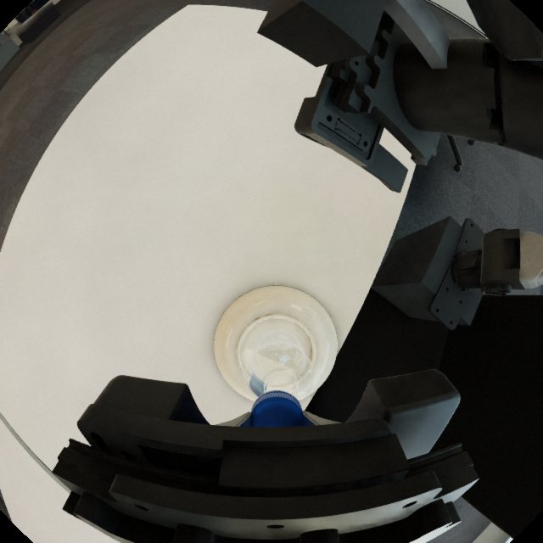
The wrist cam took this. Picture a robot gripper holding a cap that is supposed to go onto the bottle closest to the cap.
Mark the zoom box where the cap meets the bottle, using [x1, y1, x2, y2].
[240, 350, 340, 450]
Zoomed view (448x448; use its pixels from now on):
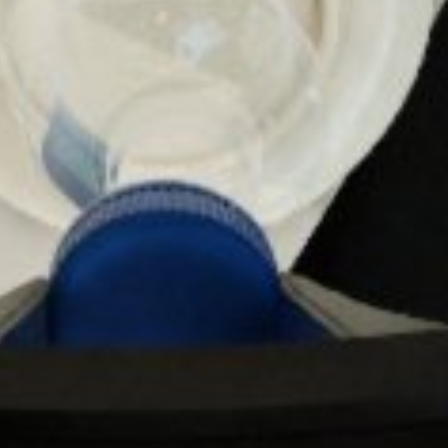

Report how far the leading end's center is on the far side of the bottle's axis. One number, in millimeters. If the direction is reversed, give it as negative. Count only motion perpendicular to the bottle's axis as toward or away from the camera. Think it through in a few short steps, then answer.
Leading end at [164, 284], bottle at [183, 196]
Gap along the axis ≈ 34.7 mm
Pushed straight on, it lands at [160, 192]
Its miss has a component of 5.7 px toward the camera
Scale that way ≈ 5.24 px/mm
Offset = 5.7 / 5.24 = 1.1 mm
=> -1.1

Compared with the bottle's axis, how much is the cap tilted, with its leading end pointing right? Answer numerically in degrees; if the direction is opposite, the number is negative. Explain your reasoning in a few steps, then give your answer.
Leading end at [164, 284]
10 mm back along its center line: [163, 308]
If it were straight, that would be at [165, 317]
The difference has a component of 1.4 px left
At about 7.55 px/mm, that's 1.4 / 7.55 = 0.2 mm
Its tail end leans asin(0.2 / 10) = 1° that way, so its leading end points right
=> 1

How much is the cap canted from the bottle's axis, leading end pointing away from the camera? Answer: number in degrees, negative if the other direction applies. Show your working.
If it were straight, the cap would be seen about 28° from end-on
It's seen about 19° from end-on
Its tail end leans 28 - 19 = 9° toward the camera, so its leading end points away from the camera
=> 9

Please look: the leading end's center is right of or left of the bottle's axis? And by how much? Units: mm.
Left, 3.8 mm

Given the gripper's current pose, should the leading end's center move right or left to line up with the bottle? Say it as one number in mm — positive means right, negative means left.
3.8

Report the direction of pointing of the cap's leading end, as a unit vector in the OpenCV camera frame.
[0.03, 0.23, 0.97]

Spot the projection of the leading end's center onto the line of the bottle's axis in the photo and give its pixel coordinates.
[191, 288]
